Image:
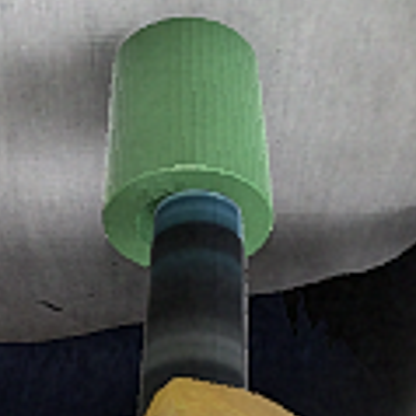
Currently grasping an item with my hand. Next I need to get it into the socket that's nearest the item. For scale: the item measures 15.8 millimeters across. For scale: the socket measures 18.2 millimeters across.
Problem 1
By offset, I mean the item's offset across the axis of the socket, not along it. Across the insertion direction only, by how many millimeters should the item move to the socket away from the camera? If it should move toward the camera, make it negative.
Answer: +5 mm
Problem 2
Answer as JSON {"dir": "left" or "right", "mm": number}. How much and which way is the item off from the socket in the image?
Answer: {"dir": "right", "mm": 2}
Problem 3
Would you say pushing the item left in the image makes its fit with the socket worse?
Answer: No
